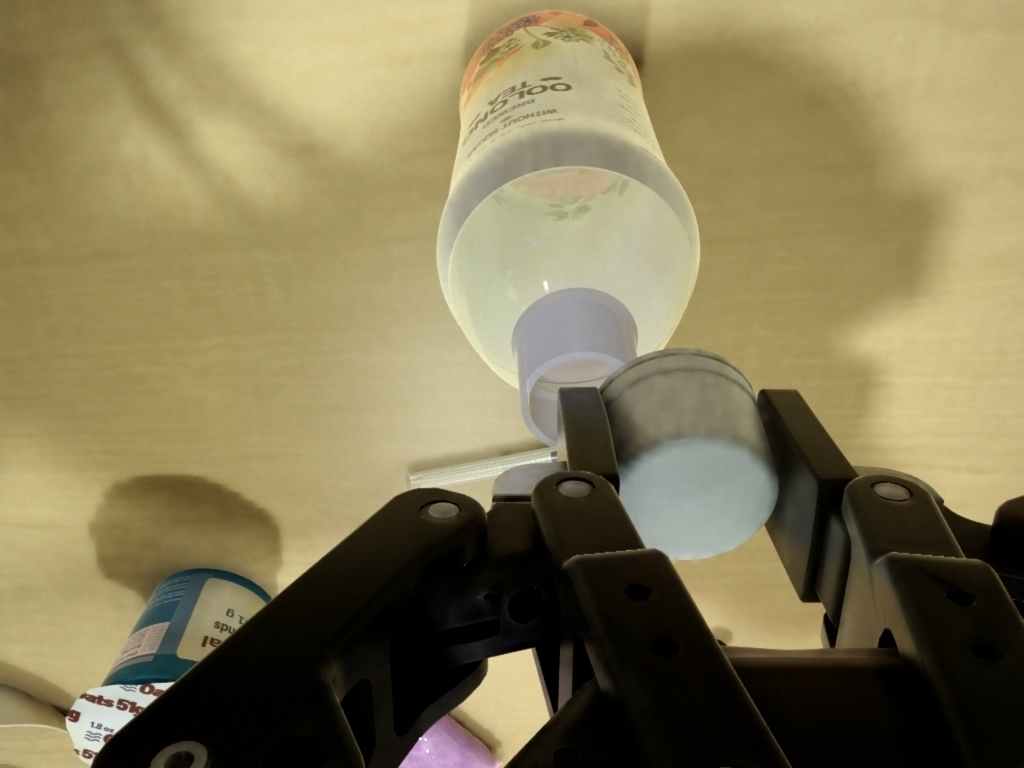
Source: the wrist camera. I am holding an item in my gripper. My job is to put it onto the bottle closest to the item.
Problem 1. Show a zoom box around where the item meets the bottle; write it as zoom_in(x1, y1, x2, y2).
zoom_in(410, 140, 930, 660)
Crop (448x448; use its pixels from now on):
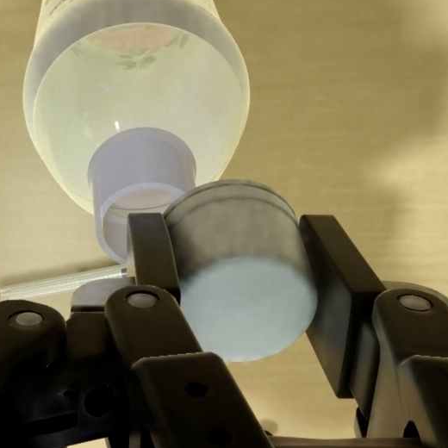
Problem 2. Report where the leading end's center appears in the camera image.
(224,236)
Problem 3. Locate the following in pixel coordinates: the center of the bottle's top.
(149,227)
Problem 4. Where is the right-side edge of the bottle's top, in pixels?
(203,218)
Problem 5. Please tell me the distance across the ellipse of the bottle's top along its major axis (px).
108 px
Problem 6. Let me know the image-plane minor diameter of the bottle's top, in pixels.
87 px
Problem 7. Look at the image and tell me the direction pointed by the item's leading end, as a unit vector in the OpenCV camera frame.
[0.01, -0.58, 0.82]
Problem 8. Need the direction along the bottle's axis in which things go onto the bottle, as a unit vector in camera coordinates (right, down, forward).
[0.00, -0.57, 0.82]
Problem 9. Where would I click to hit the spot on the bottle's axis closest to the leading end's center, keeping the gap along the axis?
(151,245)
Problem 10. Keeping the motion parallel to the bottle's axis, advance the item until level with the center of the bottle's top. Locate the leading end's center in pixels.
(220,219)
